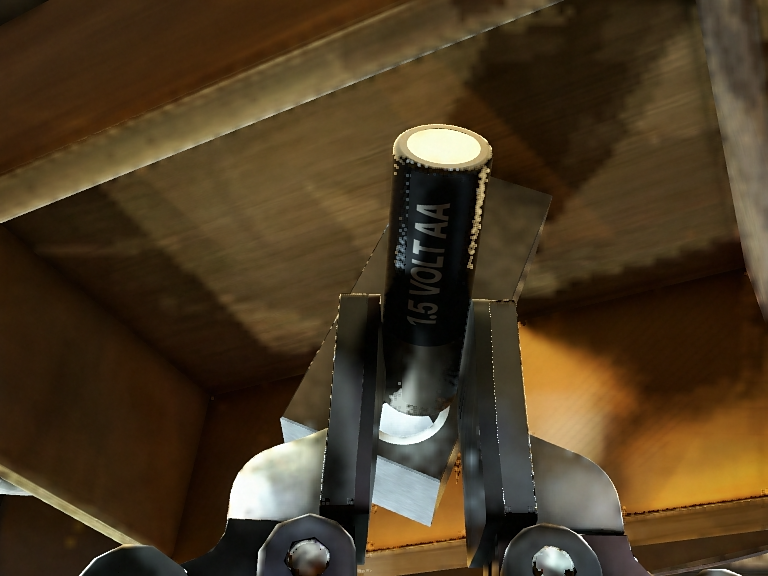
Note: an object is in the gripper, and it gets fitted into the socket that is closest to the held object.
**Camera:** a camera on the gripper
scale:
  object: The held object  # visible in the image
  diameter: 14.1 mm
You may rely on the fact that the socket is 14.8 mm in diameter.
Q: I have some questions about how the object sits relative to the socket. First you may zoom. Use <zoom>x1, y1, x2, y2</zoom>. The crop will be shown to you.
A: <zoom>270, 150, 610, 490</zoom>
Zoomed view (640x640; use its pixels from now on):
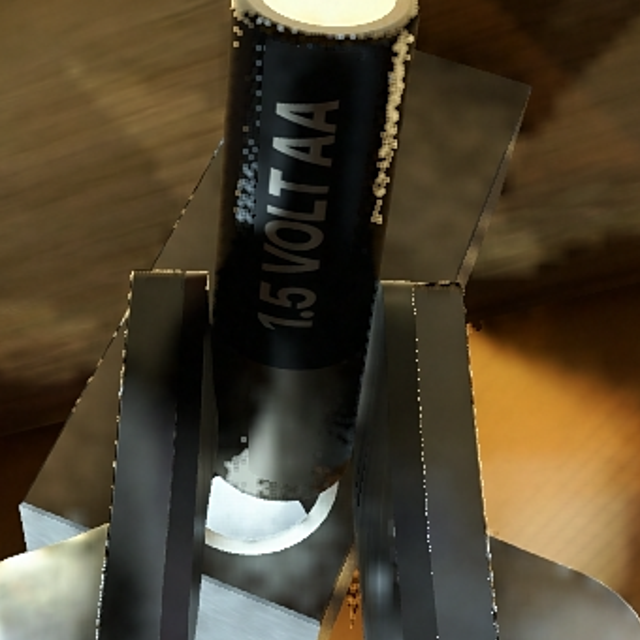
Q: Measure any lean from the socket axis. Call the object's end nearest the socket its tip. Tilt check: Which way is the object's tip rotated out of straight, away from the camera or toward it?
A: The tip is rotated 15° toward the camera.
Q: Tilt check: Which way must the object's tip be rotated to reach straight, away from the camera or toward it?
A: The tip must be rotated 15° away from the camera.
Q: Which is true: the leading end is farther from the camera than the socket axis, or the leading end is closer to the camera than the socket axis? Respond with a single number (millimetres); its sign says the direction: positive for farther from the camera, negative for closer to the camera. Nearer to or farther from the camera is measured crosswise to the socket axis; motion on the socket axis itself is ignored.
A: 0
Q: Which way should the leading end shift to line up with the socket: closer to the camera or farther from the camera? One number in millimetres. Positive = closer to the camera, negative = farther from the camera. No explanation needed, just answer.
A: 0
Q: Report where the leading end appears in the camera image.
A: (276, 458)
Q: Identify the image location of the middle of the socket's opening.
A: (248, 470)
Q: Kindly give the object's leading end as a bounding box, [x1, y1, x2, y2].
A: [206, 408, 346, 512]
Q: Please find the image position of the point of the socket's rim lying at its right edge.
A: (322, 479)
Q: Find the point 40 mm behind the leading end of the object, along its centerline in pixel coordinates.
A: (314, 109)
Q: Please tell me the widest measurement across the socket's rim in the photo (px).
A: 150 px
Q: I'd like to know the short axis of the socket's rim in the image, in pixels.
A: 132 px
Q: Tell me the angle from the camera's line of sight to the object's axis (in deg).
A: 43°
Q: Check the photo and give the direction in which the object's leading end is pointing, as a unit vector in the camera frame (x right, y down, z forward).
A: [-0.05, 0.78, 0.63]
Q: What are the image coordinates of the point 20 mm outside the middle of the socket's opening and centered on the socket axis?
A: (258, 362)
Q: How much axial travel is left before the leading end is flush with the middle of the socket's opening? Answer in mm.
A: 4 mm
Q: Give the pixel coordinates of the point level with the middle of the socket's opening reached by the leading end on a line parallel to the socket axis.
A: (273, 477)
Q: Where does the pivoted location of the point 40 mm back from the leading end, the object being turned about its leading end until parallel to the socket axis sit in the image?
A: (309, 198)
